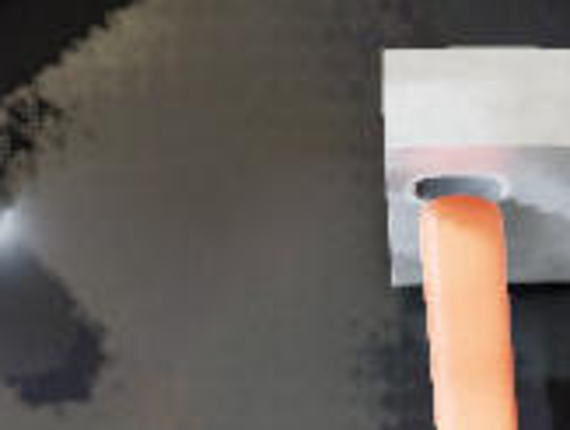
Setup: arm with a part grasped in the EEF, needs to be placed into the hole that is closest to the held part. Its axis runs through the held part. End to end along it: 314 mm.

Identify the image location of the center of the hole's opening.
(457, 189)
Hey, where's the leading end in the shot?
(459, 200)
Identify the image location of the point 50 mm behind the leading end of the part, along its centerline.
(475, 415)
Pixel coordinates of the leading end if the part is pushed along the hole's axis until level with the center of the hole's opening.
(459, 194)
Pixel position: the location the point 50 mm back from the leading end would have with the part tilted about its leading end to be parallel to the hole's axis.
(472, 417)
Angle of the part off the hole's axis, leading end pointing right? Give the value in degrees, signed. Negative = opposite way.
-1
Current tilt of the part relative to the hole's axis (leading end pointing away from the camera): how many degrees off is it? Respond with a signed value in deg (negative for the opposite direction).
1
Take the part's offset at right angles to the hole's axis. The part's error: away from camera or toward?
Away from the camera.
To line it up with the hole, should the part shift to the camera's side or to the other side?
the camera's side
